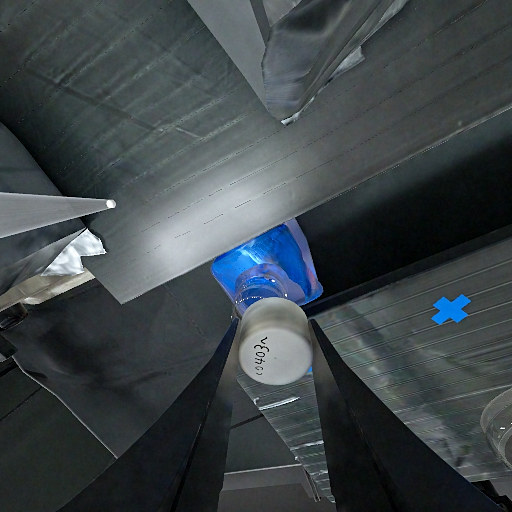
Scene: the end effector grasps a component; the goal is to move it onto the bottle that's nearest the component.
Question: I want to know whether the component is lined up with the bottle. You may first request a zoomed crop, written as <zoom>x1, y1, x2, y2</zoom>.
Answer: <zoom>170, 250, 330, 410</zoom>
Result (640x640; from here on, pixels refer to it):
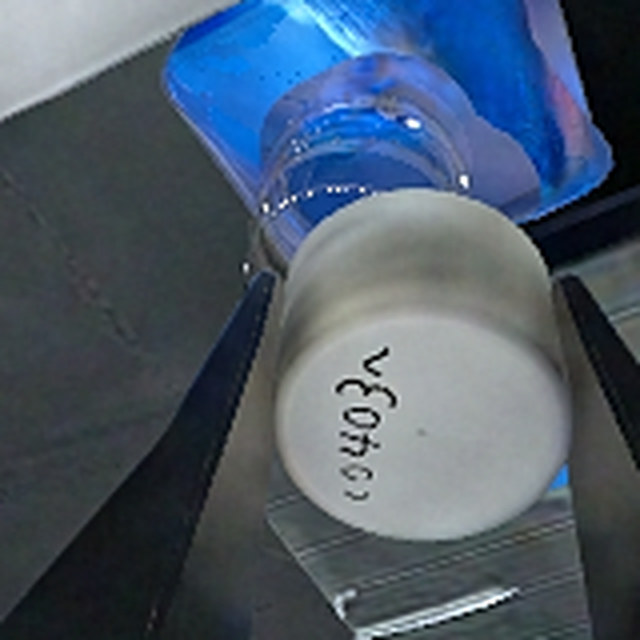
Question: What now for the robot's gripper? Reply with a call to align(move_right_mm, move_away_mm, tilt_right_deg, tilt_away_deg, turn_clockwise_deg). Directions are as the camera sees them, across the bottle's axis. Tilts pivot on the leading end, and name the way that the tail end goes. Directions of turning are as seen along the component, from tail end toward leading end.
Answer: align(-11.7, 1.5, -3, 2, 0)
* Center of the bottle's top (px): (344, 274)
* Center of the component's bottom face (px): (417, 304)
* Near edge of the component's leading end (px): (432, 188)
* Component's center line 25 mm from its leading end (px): (421, 429)
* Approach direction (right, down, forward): [0.11, -0.38, 0.92]
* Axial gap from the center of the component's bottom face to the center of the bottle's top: 6.9 mm
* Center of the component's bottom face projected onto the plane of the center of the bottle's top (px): (418, 276)
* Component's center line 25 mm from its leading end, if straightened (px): (409, 433)
